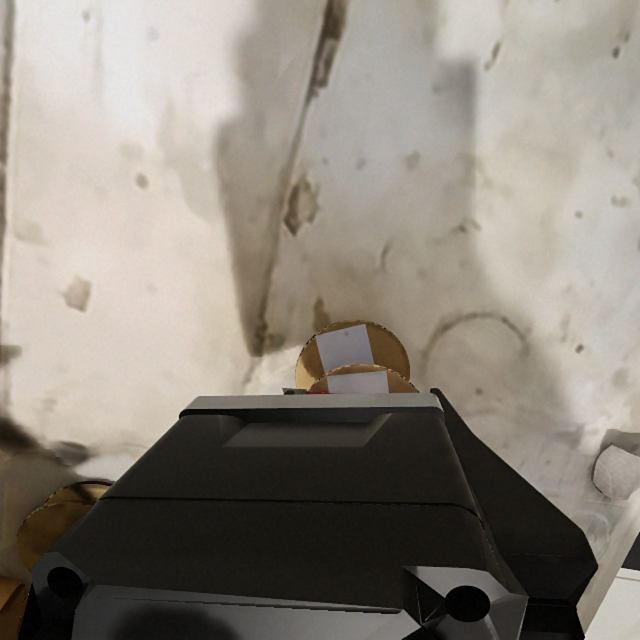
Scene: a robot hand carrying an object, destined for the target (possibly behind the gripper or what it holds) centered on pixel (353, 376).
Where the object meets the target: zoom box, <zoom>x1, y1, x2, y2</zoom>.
<zoom>210, 250, 500, 540</zoom>
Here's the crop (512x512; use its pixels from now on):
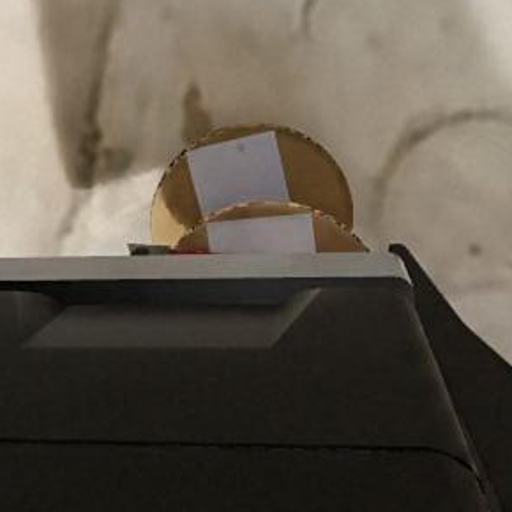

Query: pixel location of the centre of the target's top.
(253, 223)

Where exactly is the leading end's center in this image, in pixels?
(270, 317)

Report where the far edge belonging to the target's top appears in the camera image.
(283, 309)

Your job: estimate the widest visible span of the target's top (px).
205 px

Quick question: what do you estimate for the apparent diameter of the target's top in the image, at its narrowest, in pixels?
186 px

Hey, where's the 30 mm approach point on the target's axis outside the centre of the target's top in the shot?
(272, 275)

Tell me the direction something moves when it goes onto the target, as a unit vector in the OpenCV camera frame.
[-0.07, -0.27, 0.96]

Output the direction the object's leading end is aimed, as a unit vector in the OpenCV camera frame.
[0.13, -0.12, 0.98]

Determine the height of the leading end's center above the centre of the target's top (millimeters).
32 mm

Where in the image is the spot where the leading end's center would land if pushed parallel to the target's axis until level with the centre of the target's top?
(250, 256)

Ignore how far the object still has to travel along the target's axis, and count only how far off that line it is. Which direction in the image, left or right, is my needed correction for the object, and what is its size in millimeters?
Right, 4 mm

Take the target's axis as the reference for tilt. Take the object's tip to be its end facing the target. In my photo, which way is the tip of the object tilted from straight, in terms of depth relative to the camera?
Away from the camera

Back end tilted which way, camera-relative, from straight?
Toward the camera.

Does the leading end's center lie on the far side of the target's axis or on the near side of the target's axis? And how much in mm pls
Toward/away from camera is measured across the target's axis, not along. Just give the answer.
far side, 9 mm

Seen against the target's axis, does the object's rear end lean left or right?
left

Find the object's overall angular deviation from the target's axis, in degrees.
15 deg
